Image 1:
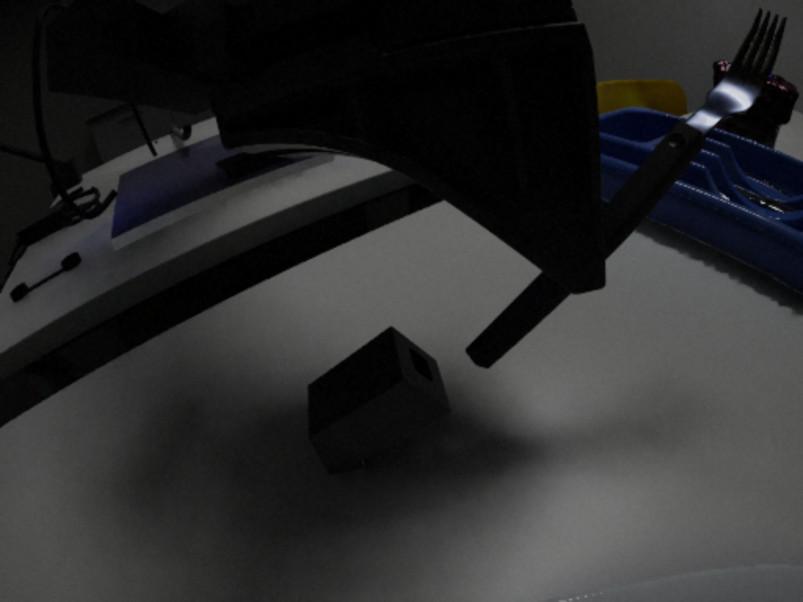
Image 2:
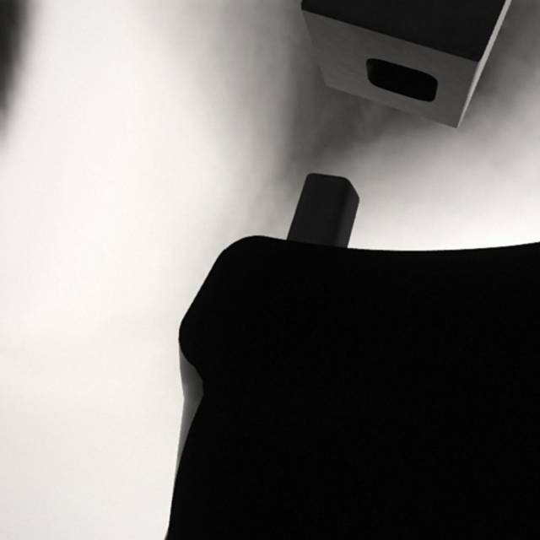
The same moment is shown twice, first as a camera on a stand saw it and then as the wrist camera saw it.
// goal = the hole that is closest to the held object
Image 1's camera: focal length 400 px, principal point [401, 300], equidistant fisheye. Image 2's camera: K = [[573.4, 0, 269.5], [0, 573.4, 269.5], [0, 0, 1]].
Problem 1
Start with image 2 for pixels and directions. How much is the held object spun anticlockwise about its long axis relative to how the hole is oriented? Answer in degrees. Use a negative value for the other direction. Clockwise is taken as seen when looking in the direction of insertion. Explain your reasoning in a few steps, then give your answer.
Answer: Across its leading end, its midline runs from [313, 180] to [357, 187]
Matched to the hole, that would run from [312, 178] to [358, 188]
So it's rolled about 13° anticlockwise
=> 13
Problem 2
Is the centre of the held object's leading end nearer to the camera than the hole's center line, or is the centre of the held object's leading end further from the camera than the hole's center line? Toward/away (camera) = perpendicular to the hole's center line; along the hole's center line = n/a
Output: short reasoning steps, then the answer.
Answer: Image 2: leading end at [335, 183], hole at [401, 80]
Image 1: leading end at [475, 360], hole at [421, 364]
Let g be the gap along the axis, d the offset away from image 2's camera, and s the offset to the right in image 2
s ≈ -3.5 mm
In image 2 it looks 18.9 mm out along the axis: 0.94 g + 0.34 d + 0.01 s = 18.9
In image 1 it looks 9.4 mm across the axis (down is positive): 0.8 d - 0.61 s = 9.4
Solving: g = 16.9 mm, d = 9.1 mm
=> Further
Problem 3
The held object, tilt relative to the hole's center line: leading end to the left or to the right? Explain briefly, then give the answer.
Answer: Leading end at [335, 183]
10 mm back along its center line: [319, 238]
If it were straight, that would be at [313, 237]
The difference has a component of 6.1 px to the right
At about 5.89 px/mm, that's 6.1 / 5.89 = 1.0 mm
Its tail end leans asin(1.0 / 10) = 6° that way, so its leading end points to the left
=> Left
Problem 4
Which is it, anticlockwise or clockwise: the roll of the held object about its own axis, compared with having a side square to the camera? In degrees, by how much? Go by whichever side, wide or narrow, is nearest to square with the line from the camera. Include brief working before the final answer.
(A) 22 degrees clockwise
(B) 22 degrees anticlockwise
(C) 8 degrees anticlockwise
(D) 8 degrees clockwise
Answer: Across its leading end, its midline runs from [313, 180] to [357, 187]
Square to the camera, that would run from [312, 177] to [358, 190]
So it's rolled about 22° anticlockwise
=> B
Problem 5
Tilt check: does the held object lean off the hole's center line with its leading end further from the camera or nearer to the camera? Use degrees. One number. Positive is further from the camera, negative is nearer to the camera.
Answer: 8
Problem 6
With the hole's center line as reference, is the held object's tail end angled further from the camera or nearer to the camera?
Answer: Nearer
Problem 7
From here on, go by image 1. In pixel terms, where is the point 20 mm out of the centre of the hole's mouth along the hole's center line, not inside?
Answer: [466, 334]
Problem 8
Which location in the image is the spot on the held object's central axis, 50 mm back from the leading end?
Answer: [579, 258]
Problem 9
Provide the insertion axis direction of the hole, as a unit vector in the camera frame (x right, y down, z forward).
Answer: [-0.76, 0.57, 0.31]
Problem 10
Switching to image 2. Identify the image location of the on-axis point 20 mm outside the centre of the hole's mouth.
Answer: [351, 201]
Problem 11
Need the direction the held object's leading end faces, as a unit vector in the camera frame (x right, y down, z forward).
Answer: [0.29, -0.95, 0.11]
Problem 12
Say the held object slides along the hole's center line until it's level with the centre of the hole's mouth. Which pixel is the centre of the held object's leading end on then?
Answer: [373, 91]
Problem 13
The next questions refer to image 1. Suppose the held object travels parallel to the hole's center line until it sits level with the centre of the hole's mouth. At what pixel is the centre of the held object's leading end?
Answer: [437, 384]
